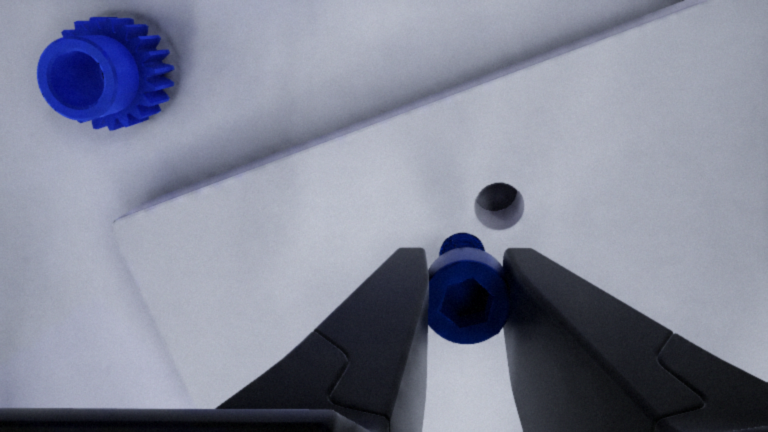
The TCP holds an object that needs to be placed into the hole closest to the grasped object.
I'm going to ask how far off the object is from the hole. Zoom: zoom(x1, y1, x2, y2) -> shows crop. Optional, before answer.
zoom(340, 140, 580, 380)
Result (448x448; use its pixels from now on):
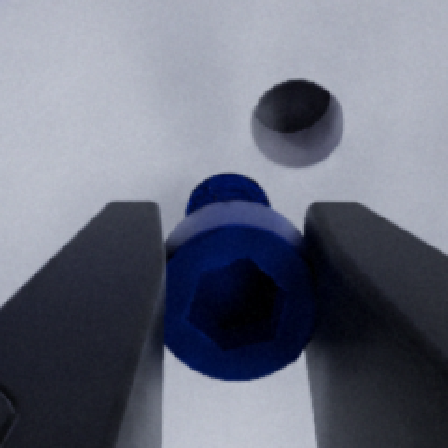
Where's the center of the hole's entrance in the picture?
[297, 124]
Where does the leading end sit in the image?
[228, 212]
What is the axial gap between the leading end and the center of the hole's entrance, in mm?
10 mm
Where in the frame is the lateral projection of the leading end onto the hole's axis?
[304, 152]
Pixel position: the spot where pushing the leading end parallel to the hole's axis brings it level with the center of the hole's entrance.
[226, 180]
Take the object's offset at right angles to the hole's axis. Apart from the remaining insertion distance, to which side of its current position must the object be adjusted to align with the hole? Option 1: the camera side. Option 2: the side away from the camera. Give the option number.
1
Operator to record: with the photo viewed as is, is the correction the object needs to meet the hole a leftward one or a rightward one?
Rightward
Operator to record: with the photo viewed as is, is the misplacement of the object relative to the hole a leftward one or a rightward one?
Leftward
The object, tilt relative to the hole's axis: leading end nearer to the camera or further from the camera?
Further
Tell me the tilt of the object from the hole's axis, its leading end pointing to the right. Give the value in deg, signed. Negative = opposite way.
-1
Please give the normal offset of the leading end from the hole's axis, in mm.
9 mm
